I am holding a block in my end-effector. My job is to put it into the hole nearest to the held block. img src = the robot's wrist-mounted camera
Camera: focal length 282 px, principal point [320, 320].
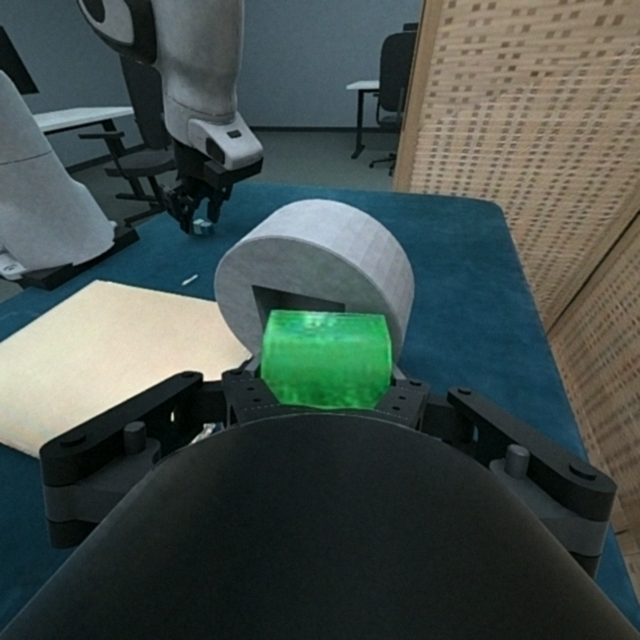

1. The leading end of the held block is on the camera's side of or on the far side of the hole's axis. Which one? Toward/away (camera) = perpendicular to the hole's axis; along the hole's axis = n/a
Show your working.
Leading end at [325, 352], hole at [300, 329]
Gap along the axis ≈ 15.6 mm
Pushed straight in, it lands at [333, 334]
Its miss has a component of 11.0 px towards the camera
Scale that way ≈ 0.96 px/mm
Offset = 11.0 / 0.96 = 11.5 mm
Answer: Camera's side
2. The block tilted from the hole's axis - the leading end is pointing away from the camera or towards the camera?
Away
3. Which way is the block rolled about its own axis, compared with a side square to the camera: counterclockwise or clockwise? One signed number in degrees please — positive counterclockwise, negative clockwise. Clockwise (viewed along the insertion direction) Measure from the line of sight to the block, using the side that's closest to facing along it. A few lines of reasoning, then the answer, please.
Across its leading end, its midline runs from [274, 349] to [376, 354]
Square to the camera, that would run from [274, 350] to [376, 353]
So it's rolled about 1° clockwise
Answer: -1
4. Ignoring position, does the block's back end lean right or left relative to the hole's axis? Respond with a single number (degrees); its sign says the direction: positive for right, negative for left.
15
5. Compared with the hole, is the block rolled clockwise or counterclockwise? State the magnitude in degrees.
Clockwise, 3°
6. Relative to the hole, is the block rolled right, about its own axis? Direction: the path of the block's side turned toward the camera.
Yes
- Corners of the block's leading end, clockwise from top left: [271, 308], [384, 314], [369, 387], [277, 382]
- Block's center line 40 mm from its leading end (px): [323, 406]
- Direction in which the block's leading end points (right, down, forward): [0.03, -0.59, 0.81]
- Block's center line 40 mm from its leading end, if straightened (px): [298, 407]
